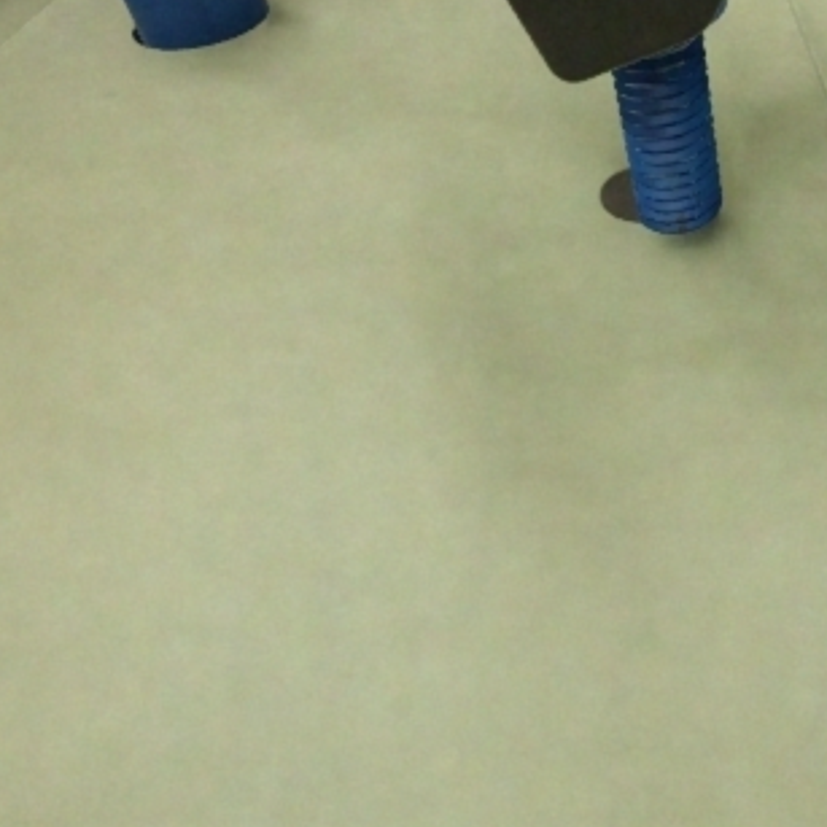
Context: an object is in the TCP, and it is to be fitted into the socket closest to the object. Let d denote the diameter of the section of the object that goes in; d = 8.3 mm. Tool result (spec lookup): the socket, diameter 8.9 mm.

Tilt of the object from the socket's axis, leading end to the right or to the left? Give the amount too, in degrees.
Right, 6°

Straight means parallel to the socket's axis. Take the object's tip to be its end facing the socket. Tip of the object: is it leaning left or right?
Right.

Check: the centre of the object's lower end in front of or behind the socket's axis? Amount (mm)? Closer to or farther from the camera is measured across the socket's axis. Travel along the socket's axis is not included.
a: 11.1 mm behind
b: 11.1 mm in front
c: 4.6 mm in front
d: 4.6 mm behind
c

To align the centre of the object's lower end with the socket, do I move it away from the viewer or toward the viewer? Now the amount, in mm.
Away, 4.6 mm

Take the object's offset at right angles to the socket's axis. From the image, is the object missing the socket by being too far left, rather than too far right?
No

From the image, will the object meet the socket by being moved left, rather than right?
Yes

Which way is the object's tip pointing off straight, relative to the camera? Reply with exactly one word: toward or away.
toward
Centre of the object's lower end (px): x=680, y=208
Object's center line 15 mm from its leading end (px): x=658, y=69
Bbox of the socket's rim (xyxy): [600, 165, 689, 221]
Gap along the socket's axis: 1.5 mm
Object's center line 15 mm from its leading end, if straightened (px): x=676, y=75
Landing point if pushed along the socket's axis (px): x=680, y=220
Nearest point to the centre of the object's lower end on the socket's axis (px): x=644, y=180
